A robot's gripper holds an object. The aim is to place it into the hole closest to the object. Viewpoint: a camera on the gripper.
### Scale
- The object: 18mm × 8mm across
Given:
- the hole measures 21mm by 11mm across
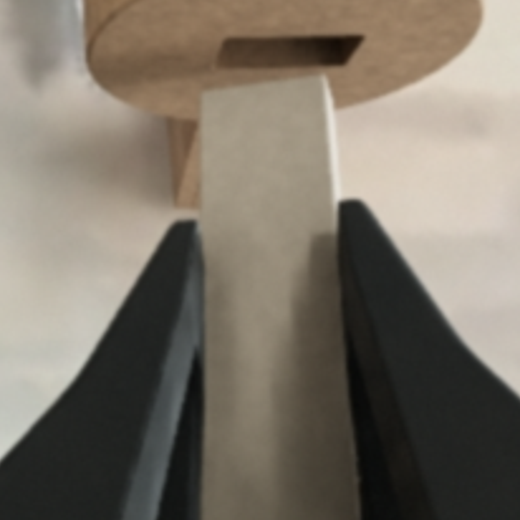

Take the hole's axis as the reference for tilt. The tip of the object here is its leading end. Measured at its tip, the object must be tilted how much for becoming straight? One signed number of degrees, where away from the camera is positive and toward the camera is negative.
-10.0°
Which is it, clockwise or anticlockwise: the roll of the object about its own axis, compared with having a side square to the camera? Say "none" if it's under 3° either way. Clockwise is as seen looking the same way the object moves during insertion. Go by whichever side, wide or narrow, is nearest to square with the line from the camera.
Anticlockwise
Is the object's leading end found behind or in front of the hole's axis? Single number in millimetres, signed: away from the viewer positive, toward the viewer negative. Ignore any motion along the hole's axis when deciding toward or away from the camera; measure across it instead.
-0.4
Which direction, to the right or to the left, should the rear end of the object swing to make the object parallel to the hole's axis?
Right
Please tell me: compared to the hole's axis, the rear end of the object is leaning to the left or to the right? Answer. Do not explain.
Left
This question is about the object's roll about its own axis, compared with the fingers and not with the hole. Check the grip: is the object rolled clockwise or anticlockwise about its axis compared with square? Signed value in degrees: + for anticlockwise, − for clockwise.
9.6
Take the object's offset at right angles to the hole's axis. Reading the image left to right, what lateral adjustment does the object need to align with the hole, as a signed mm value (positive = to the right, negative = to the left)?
+3.9 mm
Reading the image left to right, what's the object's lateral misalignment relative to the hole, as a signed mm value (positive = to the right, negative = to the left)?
-3.9 mm
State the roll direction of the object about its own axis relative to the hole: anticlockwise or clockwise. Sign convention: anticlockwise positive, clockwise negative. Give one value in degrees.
23.4
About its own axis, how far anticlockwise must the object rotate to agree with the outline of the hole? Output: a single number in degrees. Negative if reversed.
-23.4
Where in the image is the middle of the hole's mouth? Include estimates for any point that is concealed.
(288, 52)
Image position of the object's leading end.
(267, 95)
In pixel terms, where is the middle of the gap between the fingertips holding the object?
(269, 247)
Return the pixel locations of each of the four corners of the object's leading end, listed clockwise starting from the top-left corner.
(199, 90), (324, 72), (332, 100), (213, 116)
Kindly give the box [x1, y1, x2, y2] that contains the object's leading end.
[199, 72, 332, 116]
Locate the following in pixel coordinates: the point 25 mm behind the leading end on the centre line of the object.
(274, 260)
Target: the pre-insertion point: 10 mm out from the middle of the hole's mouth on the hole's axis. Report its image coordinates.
(297, 116)
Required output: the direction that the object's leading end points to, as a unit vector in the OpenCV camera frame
[-0.05, -0.85, 0.52]
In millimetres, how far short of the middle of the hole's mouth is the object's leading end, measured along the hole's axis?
6.4 mm
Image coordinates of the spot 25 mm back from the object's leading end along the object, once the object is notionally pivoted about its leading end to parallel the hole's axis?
(290, 267)
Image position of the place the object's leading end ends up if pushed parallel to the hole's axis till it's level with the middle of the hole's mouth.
(261, 55)
